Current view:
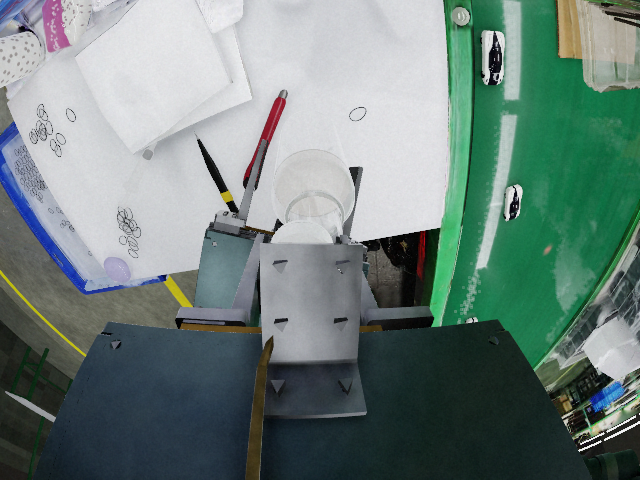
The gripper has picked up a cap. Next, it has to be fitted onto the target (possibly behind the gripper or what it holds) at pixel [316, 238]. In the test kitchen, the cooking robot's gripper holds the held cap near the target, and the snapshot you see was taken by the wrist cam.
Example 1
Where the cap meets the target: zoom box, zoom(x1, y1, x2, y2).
zoom(230, 150, 390, 310)
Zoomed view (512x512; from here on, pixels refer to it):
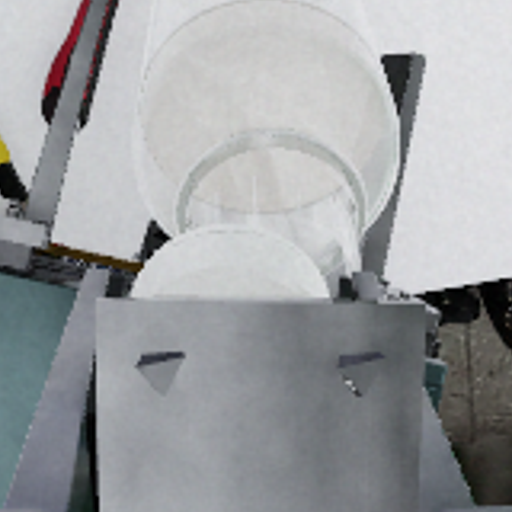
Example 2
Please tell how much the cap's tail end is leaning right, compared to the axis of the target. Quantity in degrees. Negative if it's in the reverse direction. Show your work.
Leading end at (229, 315)
10 mm back along its center line: (230, 342)
If it were straight, that would be at (230, 352)
The difference has a component of 0.9 px right
At about 5.53 px/mm, that's 0.9 / 5.53 = 0.2 mm
Its tail end leans asin(0.2 / 10) = 1° that way, so its leading end points left
Final answer: 1
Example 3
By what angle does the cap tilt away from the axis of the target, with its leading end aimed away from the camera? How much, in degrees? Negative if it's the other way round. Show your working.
If it were straight, the cap would be seen about 42° from end-on
It's seen about 29° from end-on
Its tail end leans 42 - 29 = 13° towards the camera, so its leading end points away from the camera
Final answer: 13
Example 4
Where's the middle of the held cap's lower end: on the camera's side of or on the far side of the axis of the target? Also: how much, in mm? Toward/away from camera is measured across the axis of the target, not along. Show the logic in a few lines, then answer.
Leading end at (229, 315), target at (276, 283)
Gap along the axis ≈ 6.6 mm
Pushed straight on, it lands at (228, 292)
Its miss has a component of 7.0 px away from the camera
Scale that way ≈ 3.92 px/mm
Offset = 7.0 / 3.92 = 1.8 mm
Final answer: Far side, 1.8 mm
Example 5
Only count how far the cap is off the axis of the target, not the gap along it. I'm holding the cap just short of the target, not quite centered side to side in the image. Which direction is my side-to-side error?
Leftward.
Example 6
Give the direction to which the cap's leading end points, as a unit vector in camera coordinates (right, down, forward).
[-0.07, -0.46, 0.89]
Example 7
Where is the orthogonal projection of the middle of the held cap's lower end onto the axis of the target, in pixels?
(278, 305)
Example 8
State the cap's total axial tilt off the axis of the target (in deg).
13°
